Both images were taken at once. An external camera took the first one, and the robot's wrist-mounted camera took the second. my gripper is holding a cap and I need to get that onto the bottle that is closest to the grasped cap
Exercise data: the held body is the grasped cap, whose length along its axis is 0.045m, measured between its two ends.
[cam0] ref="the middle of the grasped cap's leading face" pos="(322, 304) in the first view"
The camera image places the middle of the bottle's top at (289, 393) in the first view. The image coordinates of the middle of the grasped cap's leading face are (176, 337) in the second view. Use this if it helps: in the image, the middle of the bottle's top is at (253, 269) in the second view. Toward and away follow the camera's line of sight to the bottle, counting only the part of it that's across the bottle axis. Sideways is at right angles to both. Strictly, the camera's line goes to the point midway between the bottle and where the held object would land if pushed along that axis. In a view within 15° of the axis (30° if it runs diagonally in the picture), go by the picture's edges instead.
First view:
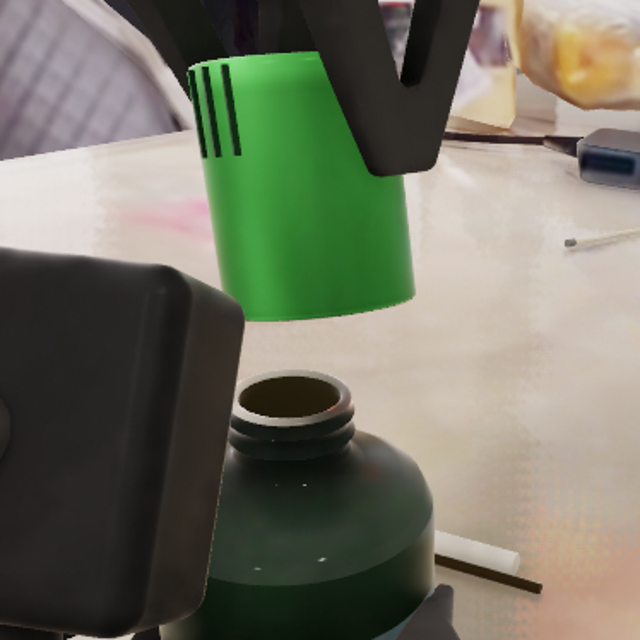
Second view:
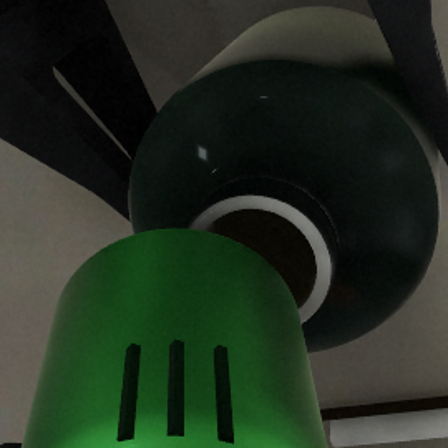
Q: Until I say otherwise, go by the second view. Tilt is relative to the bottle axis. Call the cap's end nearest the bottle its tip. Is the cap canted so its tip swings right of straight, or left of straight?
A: Left
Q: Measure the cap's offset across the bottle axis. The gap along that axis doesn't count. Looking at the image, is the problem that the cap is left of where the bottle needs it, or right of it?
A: It's left of it.
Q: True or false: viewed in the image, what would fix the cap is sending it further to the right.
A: True
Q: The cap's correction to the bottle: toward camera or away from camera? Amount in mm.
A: Toward camera, 5.4 mm.
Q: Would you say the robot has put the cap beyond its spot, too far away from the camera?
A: Yes
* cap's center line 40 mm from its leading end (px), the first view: (294, 90)
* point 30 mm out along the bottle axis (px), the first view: (282, 254)
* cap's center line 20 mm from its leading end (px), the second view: (175, 426)
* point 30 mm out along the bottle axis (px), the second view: (216, 358)
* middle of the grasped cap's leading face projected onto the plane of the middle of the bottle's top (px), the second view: (207, 278)
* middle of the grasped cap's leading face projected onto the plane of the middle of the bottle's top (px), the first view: (325, 401)
